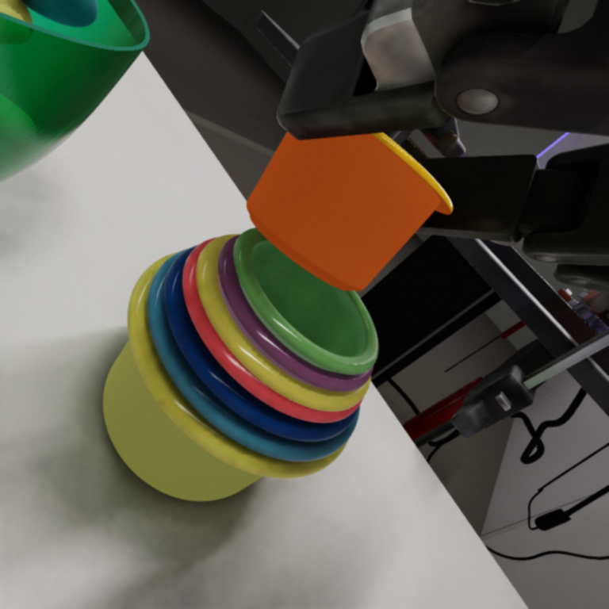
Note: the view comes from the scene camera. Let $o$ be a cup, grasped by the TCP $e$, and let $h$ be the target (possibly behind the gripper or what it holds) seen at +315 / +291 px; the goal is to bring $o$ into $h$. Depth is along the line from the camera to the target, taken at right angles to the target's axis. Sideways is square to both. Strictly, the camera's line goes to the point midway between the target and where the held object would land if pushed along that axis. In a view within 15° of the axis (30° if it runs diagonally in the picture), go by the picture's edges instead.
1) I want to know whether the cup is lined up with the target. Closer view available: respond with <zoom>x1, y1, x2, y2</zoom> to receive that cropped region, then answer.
<zoom>160, 90, 460, 390</zoom>
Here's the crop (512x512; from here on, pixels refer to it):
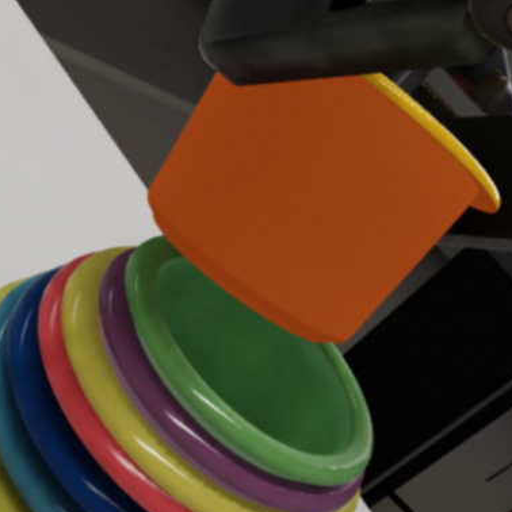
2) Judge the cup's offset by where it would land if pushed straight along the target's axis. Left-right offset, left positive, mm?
11 mm
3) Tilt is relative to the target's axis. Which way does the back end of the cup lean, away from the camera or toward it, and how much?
Away from the camera, 11 degrees.
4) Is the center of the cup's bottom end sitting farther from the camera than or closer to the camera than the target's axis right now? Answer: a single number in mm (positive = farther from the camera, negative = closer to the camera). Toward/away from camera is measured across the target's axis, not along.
+1
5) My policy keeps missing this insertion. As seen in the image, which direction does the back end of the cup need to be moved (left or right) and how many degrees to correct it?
Right, 7 degrees
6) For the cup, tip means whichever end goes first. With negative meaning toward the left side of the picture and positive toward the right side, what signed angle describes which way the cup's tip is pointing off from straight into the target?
+7°
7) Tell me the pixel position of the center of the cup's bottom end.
[243, 275]
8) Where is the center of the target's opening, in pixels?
[265, 343]
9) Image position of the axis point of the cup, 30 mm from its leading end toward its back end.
[353, 124]
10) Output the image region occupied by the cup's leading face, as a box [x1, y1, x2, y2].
[144, 205, 335, 349]
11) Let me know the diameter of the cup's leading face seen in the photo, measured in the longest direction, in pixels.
235 px
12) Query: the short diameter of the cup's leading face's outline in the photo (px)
43 px
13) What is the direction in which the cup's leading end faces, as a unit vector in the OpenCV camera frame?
[-0.58, 0.76, 0.29]
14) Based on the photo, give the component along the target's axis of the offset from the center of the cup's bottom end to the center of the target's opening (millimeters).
6 mm
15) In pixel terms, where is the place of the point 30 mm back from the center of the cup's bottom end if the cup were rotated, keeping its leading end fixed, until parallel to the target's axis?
[369, 138]
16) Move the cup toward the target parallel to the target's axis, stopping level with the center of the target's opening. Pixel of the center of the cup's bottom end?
[222, 297]
